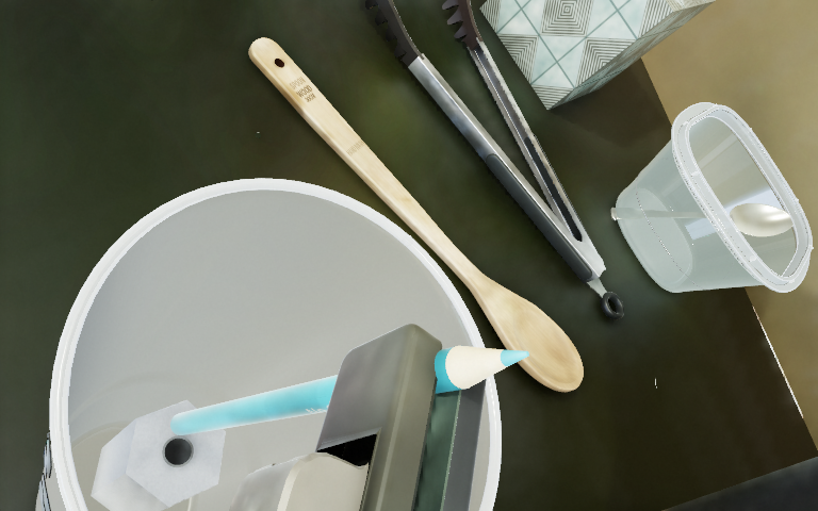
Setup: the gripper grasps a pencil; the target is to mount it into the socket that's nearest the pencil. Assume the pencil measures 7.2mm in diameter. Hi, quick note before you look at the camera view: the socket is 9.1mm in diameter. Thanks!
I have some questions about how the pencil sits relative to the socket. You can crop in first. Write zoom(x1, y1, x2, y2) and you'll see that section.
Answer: zoom(90, 370, 210, 490)
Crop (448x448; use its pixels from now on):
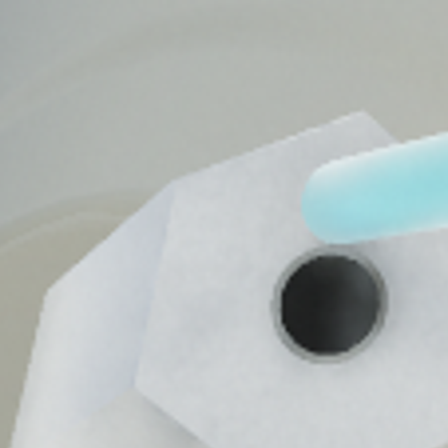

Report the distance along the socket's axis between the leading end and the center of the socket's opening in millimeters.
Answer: 17.0 mm

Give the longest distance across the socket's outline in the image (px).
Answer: 103

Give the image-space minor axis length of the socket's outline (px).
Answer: 97

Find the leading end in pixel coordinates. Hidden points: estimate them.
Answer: [338, 202]

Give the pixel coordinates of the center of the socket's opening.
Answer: [330, 304]

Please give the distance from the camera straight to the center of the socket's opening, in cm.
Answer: 24.5 cm

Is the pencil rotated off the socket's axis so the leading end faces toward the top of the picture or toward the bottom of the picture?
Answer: up

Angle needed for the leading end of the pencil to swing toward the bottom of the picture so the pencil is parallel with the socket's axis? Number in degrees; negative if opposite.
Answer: 7

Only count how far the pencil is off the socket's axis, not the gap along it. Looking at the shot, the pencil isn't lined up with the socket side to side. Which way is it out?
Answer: Left

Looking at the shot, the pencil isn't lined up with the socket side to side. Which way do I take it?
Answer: Right

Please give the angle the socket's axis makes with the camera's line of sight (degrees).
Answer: 18

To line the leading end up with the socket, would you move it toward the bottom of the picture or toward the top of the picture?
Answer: down

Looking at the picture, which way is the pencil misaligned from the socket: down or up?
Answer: Up

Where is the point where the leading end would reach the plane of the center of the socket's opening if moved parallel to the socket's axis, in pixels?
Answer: [283, 241]
